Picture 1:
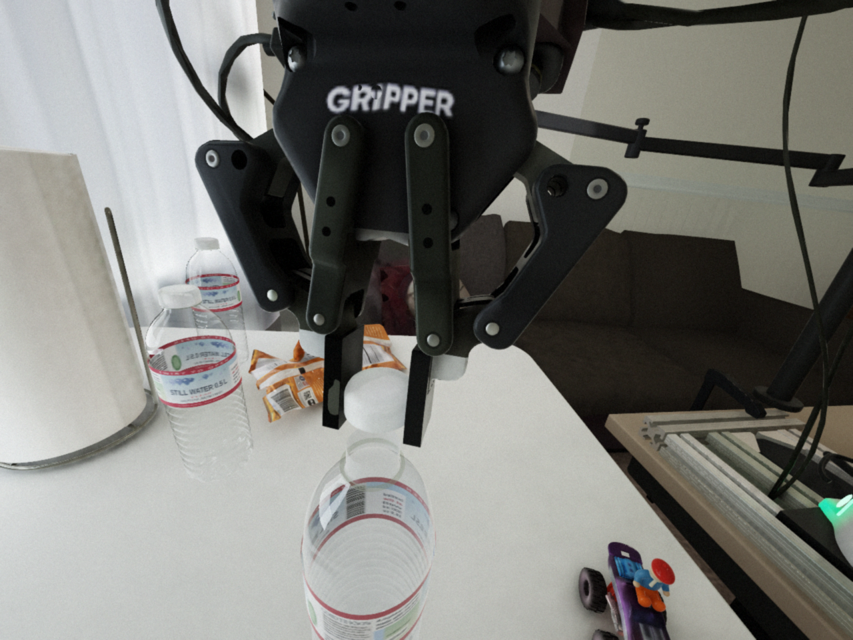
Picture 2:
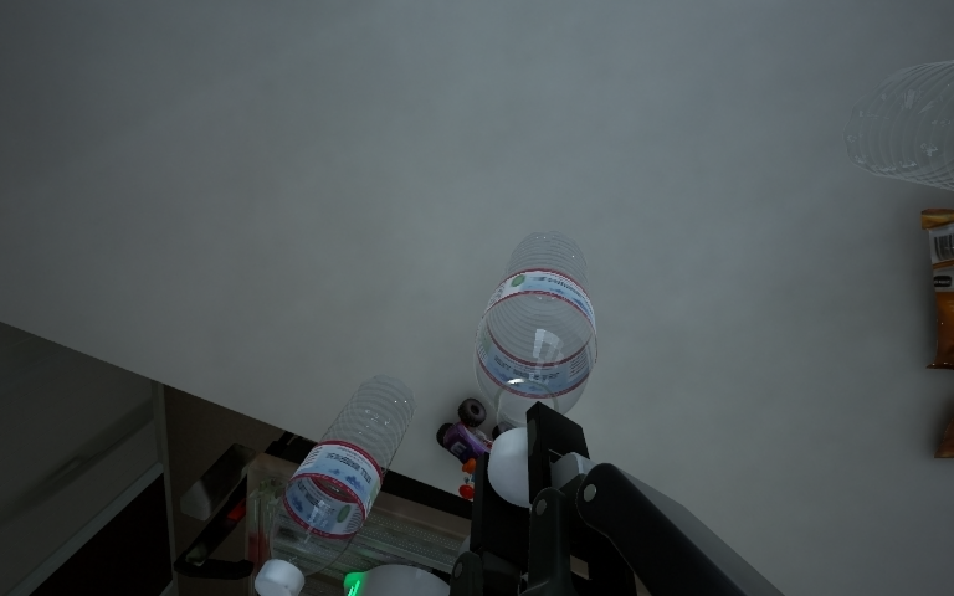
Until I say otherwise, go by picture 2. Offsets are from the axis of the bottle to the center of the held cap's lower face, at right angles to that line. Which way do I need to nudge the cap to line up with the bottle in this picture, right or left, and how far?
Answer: Left, 3 mm
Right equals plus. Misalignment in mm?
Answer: 3 mm
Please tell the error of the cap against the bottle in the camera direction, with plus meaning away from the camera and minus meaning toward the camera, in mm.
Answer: +3 mm
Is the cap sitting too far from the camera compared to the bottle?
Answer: Yes
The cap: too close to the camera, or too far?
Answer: Too far
